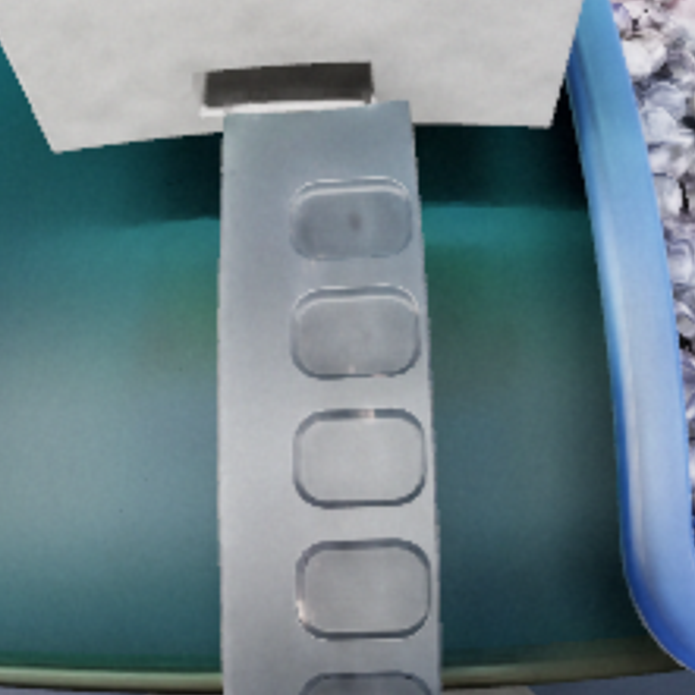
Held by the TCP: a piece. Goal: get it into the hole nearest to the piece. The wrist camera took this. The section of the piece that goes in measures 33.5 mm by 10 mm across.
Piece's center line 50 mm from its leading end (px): (326, 376)
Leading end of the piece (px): (318, 118)
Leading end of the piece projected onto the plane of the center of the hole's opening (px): (317, 79)
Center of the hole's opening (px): (284, 88)
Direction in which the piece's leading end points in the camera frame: [-0.02, -0.99, 0.10]
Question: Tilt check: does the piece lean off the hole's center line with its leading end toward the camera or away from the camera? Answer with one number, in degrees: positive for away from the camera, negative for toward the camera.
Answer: -13
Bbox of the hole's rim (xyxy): [189, 61, 375, 117]
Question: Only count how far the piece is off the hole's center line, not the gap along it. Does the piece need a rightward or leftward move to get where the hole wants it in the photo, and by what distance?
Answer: Leftward, 6.5 mm
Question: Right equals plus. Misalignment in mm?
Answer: 6.5 mm
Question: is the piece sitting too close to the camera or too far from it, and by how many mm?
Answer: too close to the camera, 2.4 mm
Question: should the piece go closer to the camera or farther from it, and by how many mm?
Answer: farther from the camera, 2.4 mm
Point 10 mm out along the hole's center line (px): (283, 120)
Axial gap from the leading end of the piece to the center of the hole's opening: 11.9 mm
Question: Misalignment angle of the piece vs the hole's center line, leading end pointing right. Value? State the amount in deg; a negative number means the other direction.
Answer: -1
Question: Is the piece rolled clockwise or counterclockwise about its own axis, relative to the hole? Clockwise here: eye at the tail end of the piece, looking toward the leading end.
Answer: Counterclockwise
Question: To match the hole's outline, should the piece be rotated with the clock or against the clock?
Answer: with
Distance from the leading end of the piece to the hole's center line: 6.9 mm
